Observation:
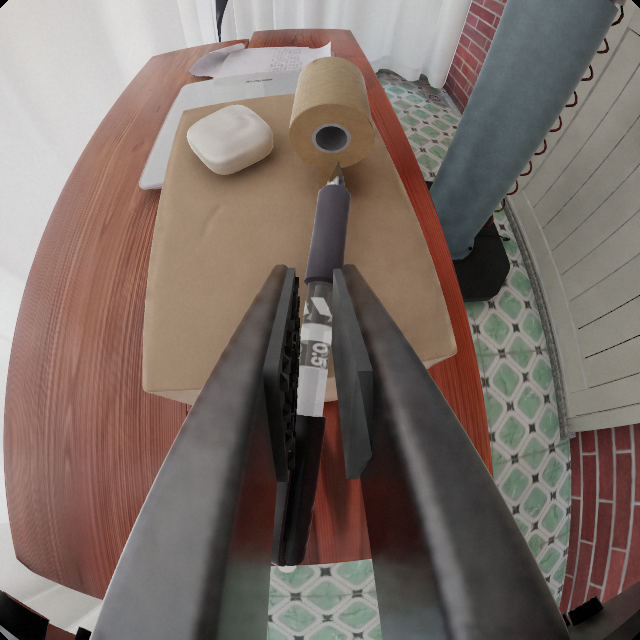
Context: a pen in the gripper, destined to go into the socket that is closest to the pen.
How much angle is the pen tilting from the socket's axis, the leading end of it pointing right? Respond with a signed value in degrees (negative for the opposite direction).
6
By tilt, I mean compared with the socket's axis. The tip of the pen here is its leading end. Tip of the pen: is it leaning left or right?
Right.
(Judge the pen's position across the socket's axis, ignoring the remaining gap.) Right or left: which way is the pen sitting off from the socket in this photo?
right
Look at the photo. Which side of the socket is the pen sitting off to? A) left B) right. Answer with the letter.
B
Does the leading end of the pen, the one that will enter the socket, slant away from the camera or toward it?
toward
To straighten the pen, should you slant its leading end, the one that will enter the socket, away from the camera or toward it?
away
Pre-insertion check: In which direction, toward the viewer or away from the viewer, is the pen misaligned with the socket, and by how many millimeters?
Away from the viewer, 1.9 mm
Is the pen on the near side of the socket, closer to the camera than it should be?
No
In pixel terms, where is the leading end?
(338, 162)
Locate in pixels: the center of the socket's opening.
(331, 138)
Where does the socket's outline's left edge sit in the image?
(315, 139)
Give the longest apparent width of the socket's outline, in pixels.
32 px
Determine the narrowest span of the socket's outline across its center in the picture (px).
24 px
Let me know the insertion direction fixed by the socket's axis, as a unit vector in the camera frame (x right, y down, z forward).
[0.02, -0.94, 0.35]
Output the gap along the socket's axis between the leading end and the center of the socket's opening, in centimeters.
1.39 cm
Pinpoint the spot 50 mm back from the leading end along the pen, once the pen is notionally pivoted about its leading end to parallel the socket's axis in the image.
(340, 270)
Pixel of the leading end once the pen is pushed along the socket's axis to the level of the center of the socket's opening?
(338, 142)
